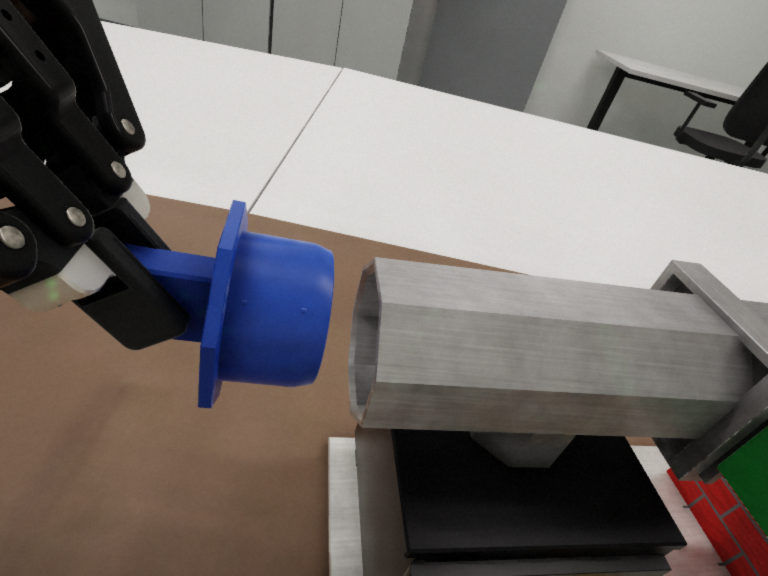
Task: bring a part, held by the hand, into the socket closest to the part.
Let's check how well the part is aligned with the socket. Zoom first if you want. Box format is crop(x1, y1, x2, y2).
crop(130, 120, 480, 470)
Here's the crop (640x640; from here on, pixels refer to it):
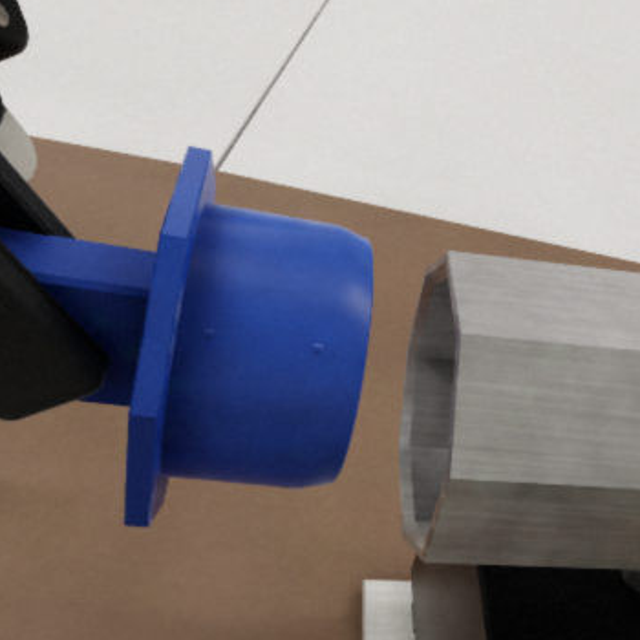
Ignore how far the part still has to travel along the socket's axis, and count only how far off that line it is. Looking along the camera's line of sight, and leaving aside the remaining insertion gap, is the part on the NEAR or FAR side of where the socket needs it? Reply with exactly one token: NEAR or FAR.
NEAR
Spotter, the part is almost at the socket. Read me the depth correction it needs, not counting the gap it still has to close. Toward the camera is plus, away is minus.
-9 mm
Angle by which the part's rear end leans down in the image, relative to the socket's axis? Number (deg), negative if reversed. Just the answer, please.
-3
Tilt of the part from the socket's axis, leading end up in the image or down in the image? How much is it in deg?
3° down
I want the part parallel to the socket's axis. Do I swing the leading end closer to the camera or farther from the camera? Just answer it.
Closer
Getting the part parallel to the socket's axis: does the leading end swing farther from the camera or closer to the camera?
Closer
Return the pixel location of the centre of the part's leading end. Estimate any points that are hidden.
[348, 359]
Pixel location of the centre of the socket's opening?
[423, 402]
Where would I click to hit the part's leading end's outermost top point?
[365, 238]
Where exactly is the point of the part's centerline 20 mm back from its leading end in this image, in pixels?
[238, 344]
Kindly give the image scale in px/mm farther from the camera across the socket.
0.9
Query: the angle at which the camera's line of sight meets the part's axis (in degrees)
83
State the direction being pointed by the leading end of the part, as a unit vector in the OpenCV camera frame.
[0.96, 0.15, 0.25]
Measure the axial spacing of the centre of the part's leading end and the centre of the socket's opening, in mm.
17
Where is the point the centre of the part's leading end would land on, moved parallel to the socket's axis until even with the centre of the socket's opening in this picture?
[434, 366]
